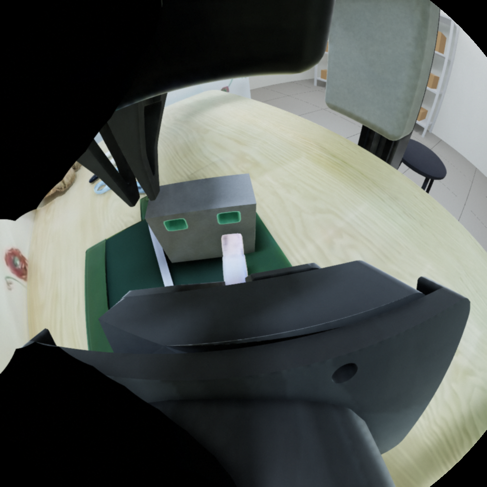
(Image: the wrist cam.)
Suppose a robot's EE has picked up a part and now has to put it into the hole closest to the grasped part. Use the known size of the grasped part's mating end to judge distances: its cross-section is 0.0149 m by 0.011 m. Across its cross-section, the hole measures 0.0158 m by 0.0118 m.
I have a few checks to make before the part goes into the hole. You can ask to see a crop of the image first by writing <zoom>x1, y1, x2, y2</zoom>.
<zoom>190, 170, 320, 300</zoom>
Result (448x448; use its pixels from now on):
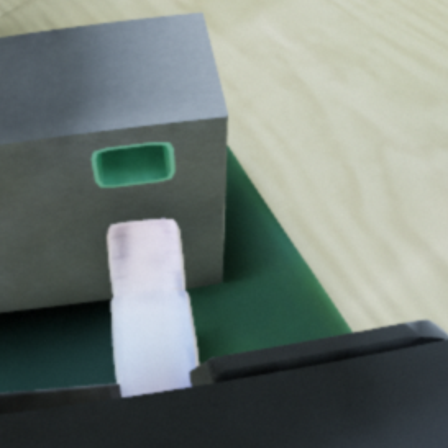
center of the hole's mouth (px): (133, 165)
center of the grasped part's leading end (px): (142, 229)
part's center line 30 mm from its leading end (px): (155, 351)
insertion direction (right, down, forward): [-0.13, -0.83, 0.55]
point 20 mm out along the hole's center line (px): (142, 240)
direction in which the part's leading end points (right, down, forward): [-0.11, -0.77, 0.63]
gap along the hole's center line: 14.2 mm
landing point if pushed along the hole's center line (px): (136, 177)
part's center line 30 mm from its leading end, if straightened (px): (159, 358)
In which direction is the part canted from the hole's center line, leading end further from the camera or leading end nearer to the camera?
further
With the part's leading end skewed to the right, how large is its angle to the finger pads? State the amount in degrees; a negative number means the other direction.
1
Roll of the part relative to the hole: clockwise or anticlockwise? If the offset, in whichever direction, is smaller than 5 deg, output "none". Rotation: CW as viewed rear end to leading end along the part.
none
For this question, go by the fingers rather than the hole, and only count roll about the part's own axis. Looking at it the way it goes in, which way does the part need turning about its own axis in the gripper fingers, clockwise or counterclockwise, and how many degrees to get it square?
6° counterclockwise
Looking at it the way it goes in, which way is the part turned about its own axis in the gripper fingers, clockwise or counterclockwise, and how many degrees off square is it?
6° clockwise
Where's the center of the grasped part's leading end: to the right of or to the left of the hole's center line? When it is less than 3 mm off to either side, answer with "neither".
neither
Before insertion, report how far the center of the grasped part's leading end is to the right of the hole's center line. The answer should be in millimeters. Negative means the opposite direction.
0.2
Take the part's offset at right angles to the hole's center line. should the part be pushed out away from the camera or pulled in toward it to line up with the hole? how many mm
pulled in toward the camera, 4.3 mm
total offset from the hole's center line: 4.3 mm
